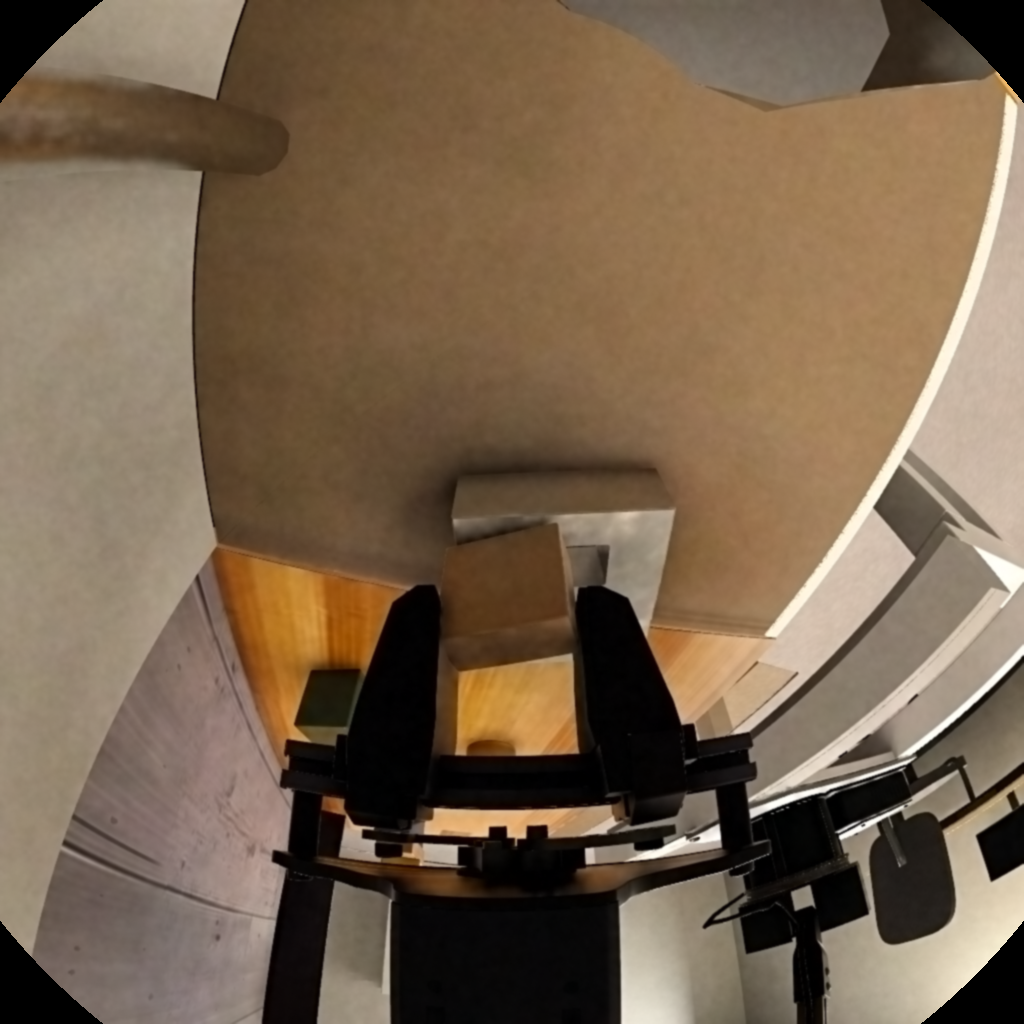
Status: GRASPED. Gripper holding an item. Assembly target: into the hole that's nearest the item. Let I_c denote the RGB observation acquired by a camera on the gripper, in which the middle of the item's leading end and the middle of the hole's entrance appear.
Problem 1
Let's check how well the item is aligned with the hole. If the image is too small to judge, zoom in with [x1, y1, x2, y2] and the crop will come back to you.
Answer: [320, 400, 710, 790]
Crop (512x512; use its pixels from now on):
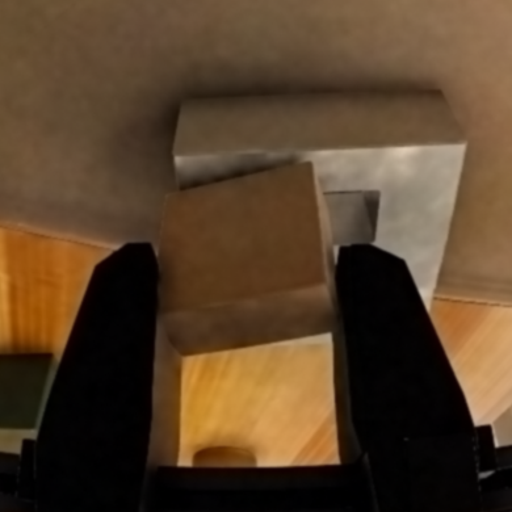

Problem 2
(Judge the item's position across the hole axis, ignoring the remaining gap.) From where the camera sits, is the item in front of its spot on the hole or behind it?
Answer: in front

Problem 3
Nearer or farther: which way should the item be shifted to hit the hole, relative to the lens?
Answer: Farther

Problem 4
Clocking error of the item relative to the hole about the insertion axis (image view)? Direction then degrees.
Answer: CCW 15 deg

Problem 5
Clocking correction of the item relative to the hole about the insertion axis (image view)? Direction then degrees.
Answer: CW 15 deg

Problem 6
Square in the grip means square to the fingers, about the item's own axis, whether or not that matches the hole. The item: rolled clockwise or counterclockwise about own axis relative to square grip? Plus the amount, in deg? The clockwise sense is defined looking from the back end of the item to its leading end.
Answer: counterclockwise, 15 deg

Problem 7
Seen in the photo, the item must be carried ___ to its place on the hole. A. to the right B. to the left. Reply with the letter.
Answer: A

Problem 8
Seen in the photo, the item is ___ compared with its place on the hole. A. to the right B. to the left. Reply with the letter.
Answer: B

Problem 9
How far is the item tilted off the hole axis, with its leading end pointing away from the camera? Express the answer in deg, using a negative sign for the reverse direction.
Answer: -4

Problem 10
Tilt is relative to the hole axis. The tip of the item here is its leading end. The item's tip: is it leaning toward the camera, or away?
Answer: toward

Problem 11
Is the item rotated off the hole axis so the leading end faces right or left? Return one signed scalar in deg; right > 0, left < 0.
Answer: +1

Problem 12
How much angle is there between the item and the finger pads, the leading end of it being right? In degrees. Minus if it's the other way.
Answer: 0

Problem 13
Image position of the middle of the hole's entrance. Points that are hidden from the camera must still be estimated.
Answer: (305, 221)

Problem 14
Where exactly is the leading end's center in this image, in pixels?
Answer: (247, 201)

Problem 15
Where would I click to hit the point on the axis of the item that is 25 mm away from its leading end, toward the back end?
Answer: (247, 306)

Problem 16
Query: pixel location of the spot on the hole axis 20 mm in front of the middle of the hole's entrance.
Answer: (313, 294)

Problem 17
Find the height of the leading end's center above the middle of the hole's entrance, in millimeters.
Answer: 2 mm

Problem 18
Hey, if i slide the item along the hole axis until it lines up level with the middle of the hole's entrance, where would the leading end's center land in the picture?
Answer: (247, 195)

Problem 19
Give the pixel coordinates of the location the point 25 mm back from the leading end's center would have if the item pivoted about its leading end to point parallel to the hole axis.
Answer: (247, 299)

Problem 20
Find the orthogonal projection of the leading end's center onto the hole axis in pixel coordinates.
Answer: (306, 227)
